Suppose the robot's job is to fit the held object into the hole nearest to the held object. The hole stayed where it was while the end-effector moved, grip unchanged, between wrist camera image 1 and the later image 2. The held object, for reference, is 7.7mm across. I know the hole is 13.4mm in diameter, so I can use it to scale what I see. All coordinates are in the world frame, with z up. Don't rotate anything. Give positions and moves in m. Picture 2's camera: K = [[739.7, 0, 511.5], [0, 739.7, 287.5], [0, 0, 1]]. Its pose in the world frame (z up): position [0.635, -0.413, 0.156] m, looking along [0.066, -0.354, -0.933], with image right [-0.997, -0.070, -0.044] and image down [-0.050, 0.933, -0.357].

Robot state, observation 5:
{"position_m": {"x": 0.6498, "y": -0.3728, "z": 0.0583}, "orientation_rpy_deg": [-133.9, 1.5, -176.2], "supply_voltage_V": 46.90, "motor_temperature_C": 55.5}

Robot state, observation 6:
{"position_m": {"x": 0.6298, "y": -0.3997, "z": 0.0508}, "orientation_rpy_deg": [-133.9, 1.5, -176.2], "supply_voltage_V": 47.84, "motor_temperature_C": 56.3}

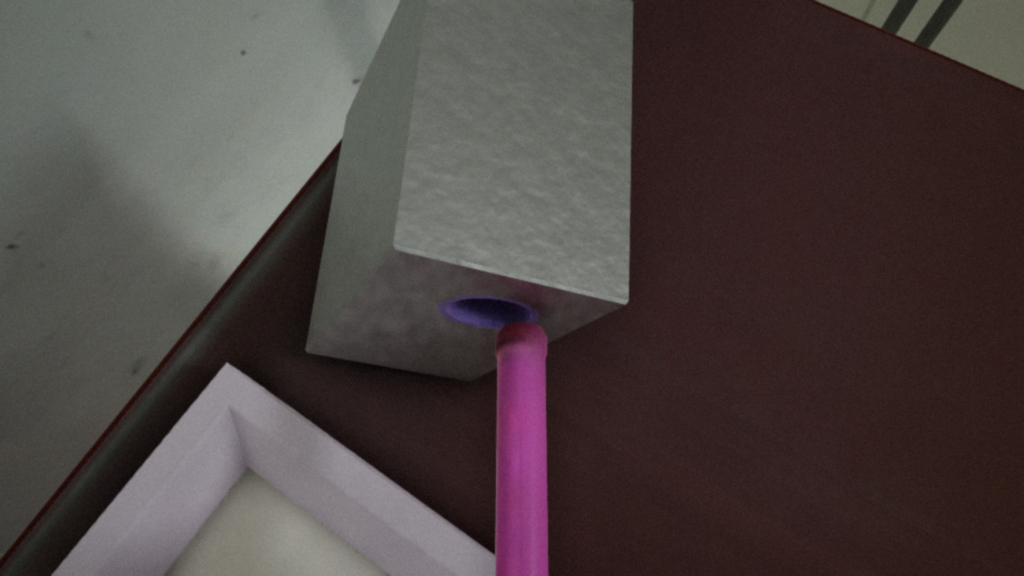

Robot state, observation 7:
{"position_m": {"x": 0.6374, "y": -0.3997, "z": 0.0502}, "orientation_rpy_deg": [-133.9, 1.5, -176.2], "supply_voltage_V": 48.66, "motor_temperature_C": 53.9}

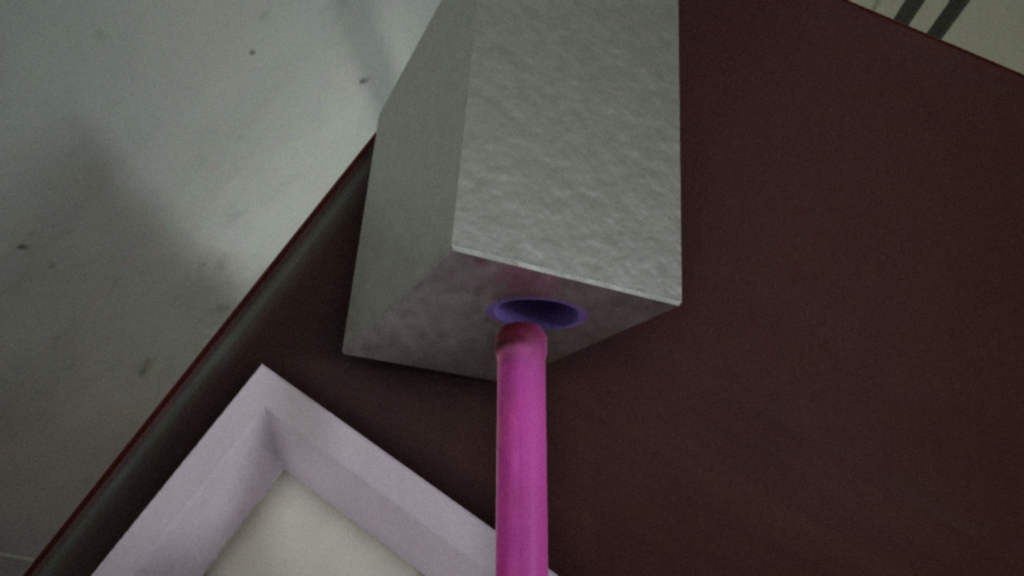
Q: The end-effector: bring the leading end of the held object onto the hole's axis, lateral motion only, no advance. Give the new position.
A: {"x": 0.6352, "y": -0.3997, "z": 0.0482}
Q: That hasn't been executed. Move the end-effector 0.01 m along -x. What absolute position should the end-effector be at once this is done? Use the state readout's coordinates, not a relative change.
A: {"x": 0.6274, "y": -0.3997, "z": 0.0502}
